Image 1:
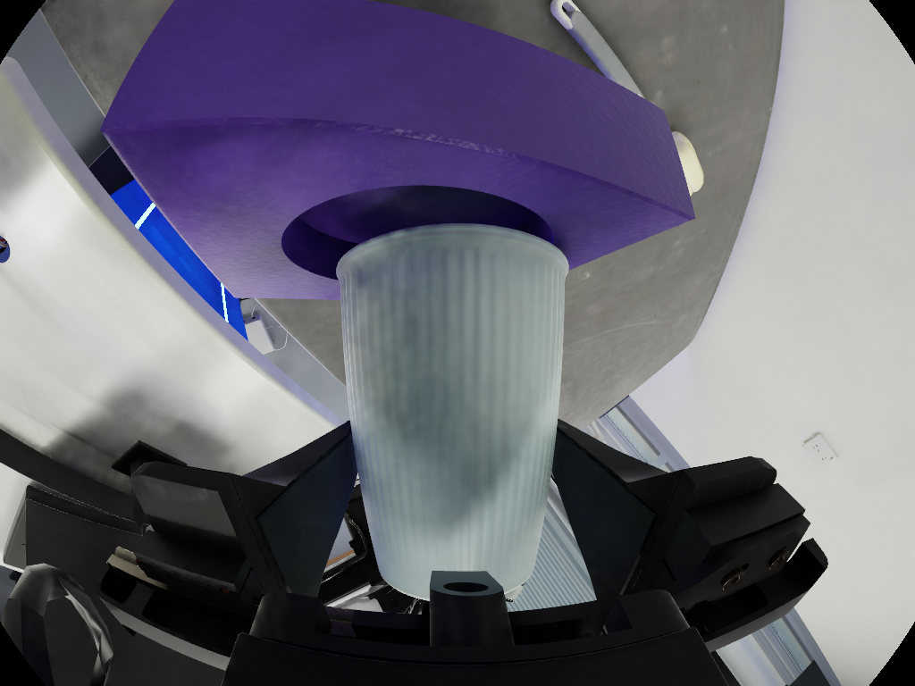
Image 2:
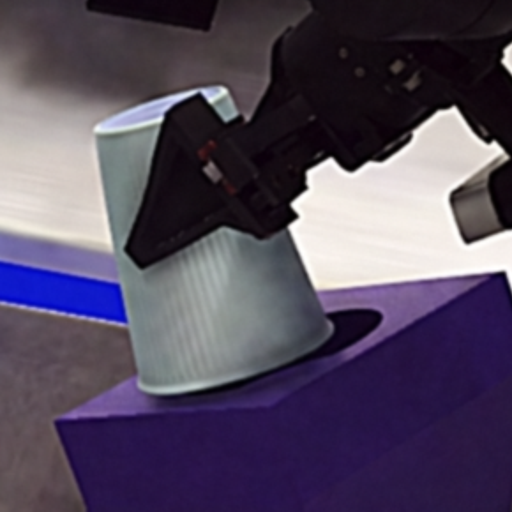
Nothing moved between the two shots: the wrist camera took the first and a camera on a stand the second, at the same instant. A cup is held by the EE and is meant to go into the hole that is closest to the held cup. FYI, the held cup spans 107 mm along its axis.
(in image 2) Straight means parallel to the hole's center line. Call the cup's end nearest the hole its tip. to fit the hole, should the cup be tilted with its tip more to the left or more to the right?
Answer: right
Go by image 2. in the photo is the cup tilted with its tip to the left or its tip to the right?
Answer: left
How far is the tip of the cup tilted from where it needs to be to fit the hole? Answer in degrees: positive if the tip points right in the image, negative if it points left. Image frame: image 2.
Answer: -3°
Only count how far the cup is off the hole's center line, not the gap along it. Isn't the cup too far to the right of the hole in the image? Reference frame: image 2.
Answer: No
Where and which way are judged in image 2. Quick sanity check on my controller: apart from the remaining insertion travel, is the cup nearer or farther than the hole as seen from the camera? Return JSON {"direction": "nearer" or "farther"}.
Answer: {"direction": "nearer"}
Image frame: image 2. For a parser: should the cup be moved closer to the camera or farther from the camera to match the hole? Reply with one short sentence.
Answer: It should be moved farther from the camera.
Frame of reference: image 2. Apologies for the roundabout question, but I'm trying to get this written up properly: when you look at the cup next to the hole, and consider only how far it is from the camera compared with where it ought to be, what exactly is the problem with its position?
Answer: It's too close to the camera
